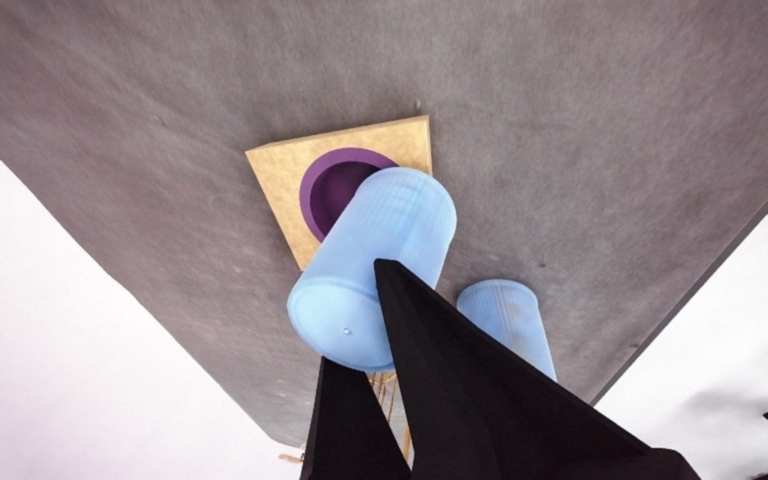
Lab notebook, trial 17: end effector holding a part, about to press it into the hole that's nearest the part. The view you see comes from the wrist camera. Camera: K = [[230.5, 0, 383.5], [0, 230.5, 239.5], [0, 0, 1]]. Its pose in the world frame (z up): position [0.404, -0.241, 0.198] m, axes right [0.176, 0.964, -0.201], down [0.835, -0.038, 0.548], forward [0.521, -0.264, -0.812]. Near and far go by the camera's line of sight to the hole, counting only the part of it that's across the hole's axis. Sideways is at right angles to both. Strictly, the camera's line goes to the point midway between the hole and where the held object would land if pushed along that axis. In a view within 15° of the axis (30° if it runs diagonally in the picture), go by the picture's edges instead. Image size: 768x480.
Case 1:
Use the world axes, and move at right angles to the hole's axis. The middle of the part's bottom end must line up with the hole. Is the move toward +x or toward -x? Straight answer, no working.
-x
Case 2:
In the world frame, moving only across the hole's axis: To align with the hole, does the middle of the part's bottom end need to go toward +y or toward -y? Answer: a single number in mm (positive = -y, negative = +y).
+35.8
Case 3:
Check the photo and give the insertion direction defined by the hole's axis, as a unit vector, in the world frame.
[0.00, 0.00, -1.00]
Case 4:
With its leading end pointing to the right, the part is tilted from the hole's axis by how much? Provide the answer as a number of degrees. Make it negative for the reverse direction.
+5
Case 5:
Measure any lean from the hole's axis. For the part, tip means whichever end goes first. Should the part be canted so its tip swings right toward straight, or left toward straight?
Left
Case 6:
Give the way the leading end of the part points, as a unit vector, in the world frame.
[0.05, 0.07, -1.00]
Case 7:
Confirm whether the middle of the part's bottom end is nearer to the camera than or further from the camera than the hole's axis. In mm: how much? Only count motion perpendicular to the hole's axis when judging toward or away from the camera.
Nearer, 14.4 mm
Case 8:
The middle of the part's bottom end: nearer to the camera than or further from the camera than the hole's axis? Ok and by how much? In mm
Nearer, 14.4 mm
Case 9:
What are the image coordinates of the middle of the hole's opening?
x=359, y=214
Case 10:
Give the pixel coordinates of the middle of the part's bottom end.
x=401, y=220
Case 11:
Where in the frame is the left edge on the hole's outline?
x=310, y=191
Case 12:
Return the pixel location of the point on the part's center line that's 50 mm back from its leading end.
x=384, y=255
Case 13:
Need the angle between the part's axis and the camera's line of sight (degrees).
29 degrees
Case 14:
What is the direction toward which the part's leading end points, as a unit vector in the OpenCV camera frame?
[0.27, -0.51, 0.82]
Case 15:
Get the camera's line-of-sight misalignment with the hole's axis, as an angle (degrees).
33 degrees
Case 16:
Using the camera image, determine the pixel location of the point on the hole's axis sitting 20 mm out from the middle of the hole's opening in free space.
x=351, y=226
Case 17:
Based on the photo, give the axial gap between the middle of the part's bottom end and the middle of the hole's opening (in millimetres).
4.0 mm
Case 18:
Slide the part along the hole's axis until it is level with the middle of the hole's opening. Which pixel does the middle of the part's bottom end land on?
x=402, y=217
